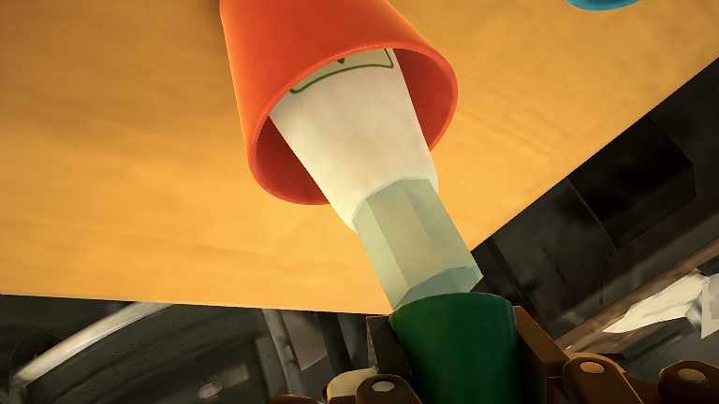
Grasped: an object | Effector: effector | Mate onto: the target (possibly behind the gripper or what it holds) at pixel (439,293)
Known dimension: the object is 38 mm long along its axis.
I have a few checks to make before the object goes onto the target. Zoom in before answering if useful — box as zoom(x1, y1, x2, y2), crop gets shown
zoom(310, 154, 560, 404)
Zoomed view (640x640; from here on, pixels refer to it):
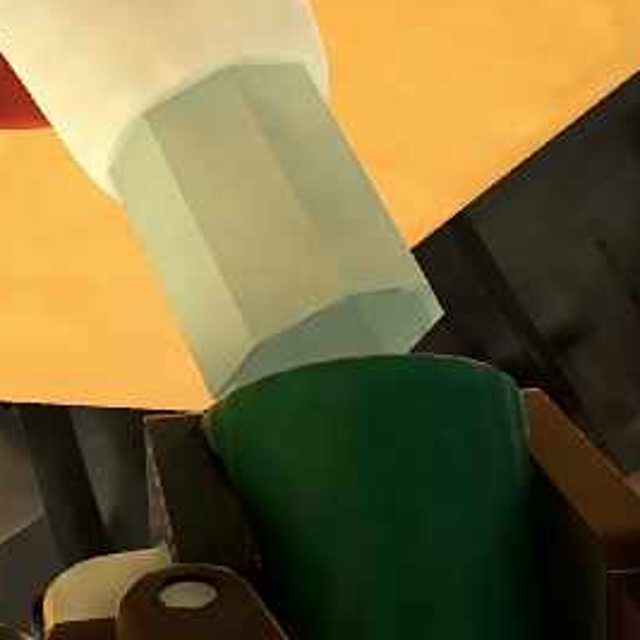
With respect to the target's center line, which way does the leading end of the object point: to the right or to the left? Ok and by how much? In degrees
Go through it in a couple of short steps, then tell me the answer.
Leading end at (357, 402)
20 mm back along its center line: (384, 591)
If it were straight, that would be at (447, 572)
The difference has a component of 64.7 px to the left
At about 9.79 px/mm, that's 64.7 / 9.79 = 6.6 mm
Its rear end leans asin(6.6 / 20) = 19° that way, so its leading end points to the right
So: 19° right
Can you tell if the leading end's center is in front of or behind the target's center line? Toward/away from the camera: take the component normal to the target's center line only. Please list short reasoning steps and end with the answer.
Leading end at (357, 402), target at (330, 356)
Gap along the axis ≈ 7.3 mm
Pushed straight on, it lands at (328, 345)
Its miss has a component of 10.7 px toward the viewer
Scale that way ≈ 3.11 px/mm
Offset = 10.7 / 3.11 = 3.4 mm
So: in front
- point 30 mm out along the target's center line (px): (460, 604)
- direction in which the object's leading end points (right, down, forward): [-0.06, -0.88, 0.48]
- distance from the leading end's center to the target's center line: 3.4 mm
